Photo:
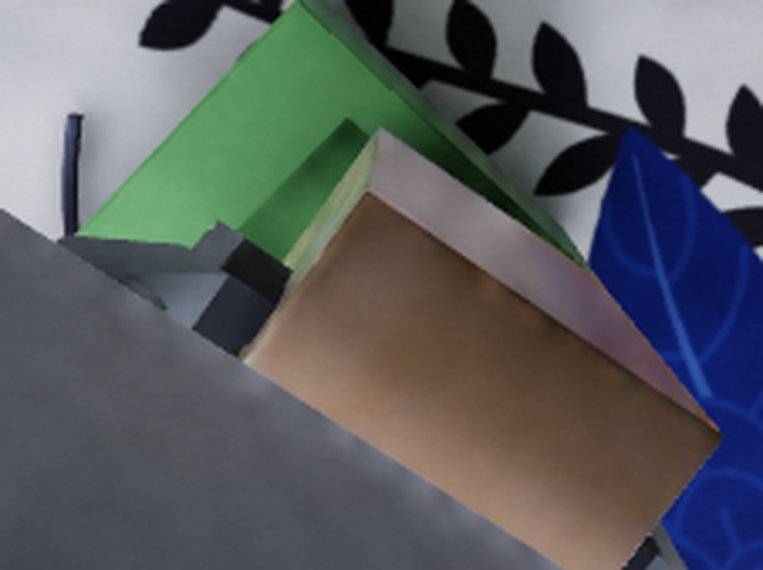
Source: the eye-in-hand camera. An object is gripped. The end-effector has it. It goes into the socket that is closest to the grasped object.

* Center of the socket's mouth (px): x=353, y=295
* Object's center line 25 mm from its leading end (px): x=414, y=367
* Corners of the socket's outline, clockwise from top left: x=347, y=116, x=534, y=288, x=357, y=455, x=166, y=302
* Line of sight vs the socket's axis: 28 degrees
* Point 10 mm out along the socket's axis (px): x=351, y=316
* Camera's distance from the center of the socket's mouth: 16.5 cm
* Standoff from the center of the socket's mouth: 14 mm
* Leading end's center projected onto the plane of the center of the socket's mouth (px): x=409, y=279

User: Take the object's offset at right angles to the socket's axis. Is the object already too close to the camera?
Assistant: Yes

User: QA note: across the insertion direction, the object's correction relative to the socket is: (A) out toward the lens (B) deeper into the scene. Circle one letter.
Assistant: B

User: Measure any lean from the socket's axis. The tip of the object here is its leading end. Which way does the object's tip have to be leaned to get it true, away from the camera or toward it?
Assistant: Toward

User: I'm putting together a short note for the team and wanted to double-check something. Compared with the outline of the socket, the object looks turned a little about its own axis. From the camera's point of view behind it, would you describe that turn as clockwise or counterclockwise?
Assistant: Counterclockwise

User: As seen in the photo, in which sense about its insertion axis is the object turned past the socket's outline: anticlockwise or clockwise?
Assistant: anticlockwise
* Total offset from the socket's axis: 14 mm
